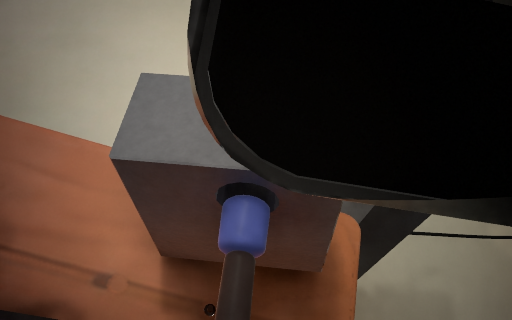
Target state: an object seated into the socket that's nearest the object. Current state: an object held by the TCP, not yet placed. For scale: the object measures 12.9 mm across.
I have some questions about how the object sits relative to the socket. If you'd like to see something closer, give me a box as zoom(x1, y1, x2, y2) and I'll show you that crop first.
zoom(160, 130, 350, 320)
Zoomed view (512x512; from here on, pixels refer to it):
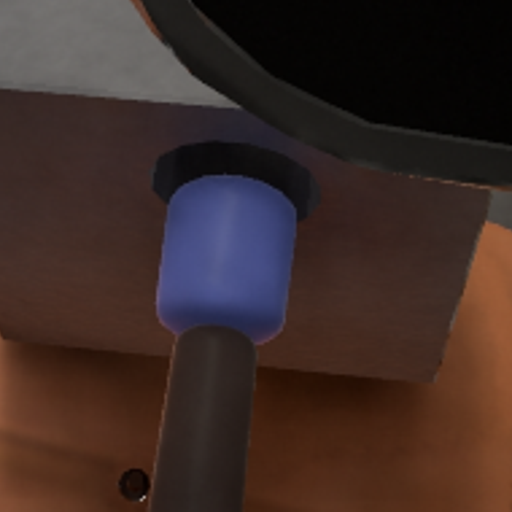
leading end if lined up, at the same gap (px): (234,191)

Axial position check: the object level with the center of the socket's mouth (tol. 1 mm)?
yes
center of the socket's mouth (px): (235,188)

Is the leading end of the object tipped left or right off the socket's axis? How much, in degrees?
1° left

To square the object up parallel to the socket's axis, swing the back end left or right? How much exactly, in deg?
1° left
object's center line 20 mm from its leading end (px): (210,389)
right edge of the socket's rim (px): (321,200)
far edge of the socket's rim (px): (229,228)
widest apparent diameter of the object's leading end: 123 px
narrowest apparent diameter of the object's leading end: 51 px
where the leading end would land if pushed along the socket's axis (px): (235,190)

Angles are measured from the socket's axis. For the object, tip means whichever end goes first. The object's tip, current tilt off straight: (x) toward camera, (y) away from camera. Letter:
x

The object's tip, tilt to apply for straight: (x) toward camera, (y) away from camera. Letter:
y
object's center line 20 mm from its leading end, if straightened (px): (208,383)
